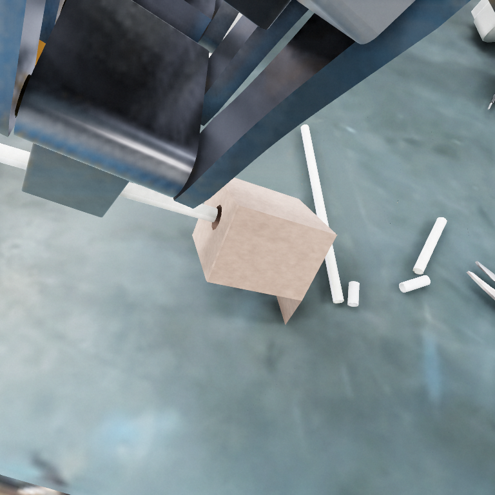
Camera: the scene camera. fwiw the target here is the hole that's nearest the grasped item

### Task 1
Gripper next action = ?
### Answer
It's lined up and straight, so slide it straight in.
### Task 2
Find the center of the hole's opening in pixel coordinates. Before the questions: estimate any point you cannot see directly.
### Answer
(216, 217)
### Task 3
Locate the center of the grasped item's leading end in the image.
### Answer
(214, 215)
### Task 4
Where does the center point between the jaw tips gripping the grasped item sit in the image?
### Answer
(74, 174)
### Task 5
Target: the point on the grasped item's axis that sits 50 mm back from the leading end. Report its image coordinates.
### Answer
(66, 172)
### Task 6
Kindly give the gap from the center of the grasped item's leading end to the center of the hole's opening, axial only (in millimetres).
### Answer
0.8 mm
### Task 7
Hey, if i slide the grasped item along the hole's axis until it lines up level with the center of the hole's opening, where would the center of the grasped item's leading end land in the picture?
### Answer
(216, 215)
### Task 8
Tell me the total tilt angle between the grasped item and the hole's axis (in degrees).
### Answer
1°
